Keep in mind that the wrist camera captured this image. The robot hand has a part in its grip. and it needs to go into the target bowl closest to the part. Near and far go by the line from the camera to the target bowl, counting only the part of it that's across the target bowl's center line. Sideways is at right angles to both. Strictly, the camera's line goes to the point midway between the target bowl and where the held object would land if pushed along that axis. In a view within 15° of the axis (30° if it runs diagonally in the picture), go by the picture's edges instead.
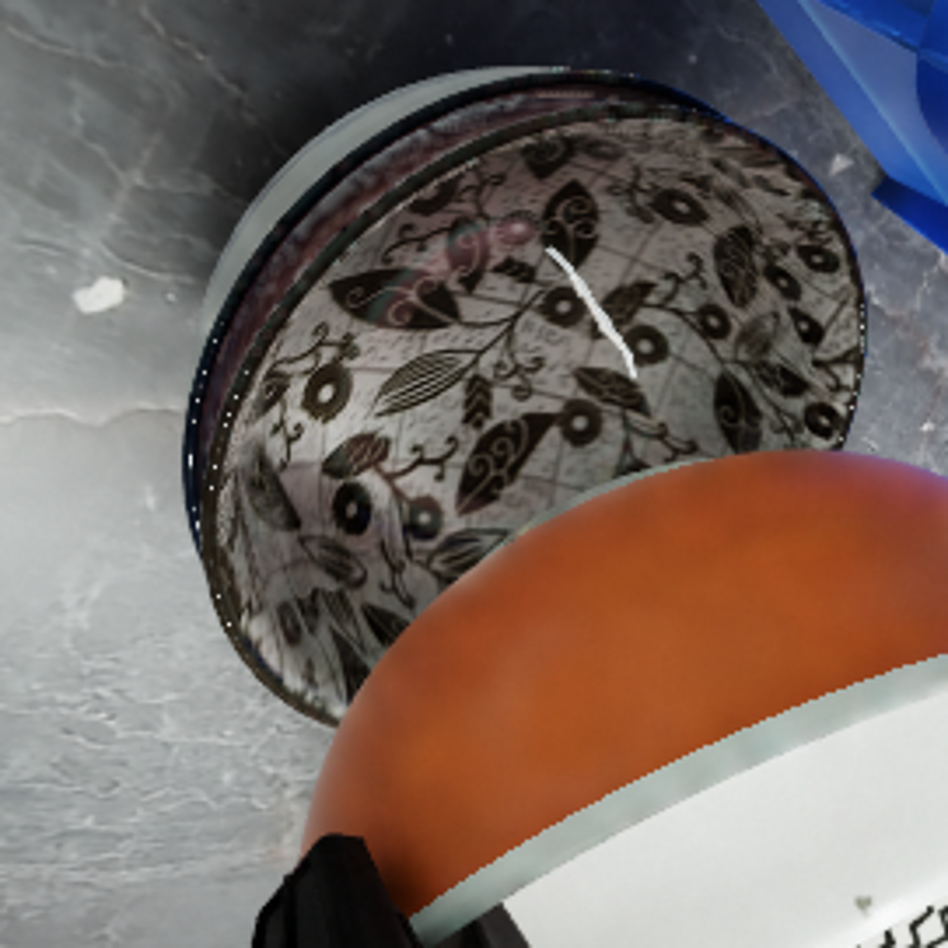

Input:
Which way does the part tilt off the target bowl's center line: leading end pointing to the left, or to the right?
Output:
Right

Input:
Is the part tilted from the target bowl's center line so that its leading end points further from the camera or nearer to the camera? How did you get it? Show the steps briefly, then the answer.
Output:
If it were straight, the part would be seen about 49° from end-on
It's seen about 65° from end-on
Its back end leans 65 - 49 = 16° further from the camera, so its leading end points nearer to the camera
Final answer: Nearer

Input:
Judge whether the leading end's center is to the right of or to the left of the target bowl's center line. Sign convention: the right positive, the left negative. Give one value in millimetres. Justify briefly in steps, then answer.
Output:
Leading end at [622, 565], target bowl at [578, 454]
Gap along the axis ≈ 26.0 mm
Pushed straight in, it lands at [543, 471]
Its miss has a component of 37.2 px to the left
Scale that way ≈ 6.3 px/mm
Offset = 37.2 / 6.3 = 5.9 mm
Final answer: -5.9

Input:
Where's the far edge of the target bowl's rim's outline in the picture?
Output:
[717, 620]

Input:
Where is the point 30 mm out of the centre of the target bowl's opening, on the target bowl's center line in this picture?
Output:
[674, 562]

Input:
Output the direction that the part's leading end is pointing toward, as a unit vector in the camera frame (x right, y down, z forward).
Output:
[-0.38, -0.73, 0.57]

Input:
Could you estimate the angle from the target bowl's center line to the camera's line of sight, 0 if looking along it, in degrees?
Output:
44

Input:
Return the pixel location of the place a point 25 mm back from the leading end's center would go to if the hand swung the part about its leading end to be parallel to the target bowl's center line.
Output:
[715, 676]

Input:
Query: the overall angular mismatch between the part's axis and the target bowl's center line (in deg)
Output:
21
